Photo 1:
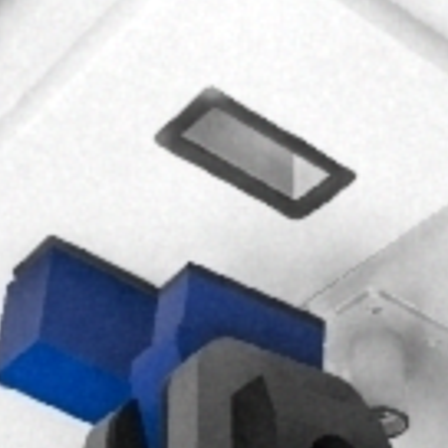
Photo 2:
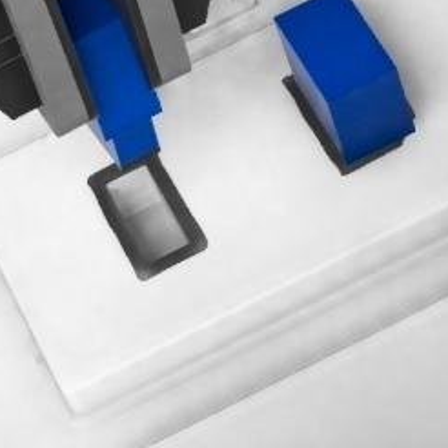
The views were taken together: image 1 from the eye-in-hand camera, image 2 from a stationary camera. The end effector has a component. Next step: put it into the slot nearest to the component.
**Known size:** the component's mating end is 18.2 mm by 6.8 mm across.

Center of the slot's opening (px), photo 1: (256, 157)
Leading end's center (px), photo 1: (243, 304)
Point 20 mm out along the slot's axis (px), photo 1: (253, 282)
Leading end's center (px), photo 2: (114, 125)
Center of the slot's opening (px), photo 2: (146, 211)
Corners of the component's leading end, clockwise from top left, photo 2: (67, 99), (105, 79), (161, 151), (122, 172)
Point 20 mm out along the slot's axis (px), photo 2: (113, 135)
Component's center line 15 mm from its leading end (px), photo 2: (94, 61)
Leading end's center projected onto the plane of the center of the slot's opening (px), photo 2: (151, 214)
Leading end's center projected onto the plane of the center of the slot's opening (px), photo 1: (247, 157)
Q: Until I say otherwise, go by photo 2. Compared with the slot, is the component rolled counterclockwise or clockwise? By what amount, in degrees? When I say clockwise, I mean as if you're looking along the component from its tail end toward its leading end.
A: 6 degrees counterclockwise
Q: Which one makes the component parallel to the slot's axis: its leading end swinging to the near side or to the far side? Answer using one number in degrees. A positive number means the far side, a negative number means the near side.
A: 0
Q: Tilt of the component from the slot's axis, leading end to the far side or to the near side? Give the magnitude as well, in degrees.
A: 0 degrees
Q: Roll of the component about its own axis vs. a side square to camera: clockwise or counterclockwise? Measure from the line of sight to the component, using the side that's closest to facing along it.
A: Counterclockwise
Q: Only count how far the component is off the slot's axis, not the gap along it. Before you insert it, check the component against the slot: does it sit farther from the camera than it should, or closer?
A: Closer
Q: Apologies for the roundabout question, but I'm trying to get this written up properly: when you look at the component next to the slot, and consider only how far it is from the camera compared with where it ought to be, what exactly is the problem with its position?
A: It's too close to the camera
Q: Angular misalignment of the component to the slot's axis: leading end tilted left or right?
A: Left
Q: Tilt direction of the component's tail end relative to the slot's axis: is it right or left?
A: Right
